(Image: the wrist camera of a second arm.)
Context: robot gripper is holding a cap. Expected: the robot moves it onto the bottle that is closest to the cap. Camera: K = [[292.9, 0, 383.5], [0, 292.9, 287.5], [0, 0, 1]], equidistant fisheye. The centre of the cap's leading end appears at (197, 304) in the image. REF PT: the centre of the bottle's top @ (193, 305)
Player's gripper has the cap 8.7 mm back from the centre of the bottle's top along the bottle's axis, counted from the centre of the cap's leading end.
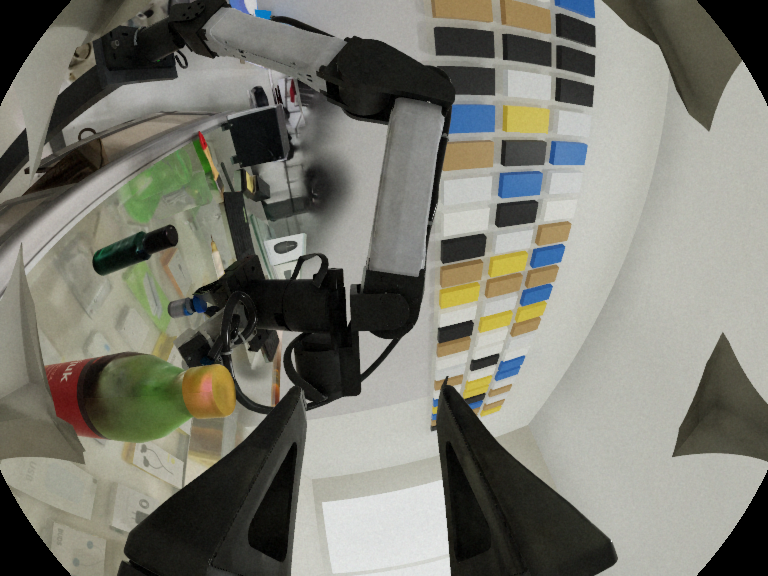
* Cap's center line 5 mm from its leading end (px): (200, 303)
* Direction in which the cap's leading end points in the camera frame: [-0.95, 0.23, -0.20]
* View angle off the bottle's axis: 57°
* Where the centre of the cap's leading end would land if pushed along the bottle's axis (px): (192, 305)
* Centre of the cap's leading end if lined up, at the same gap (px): (198, 304)
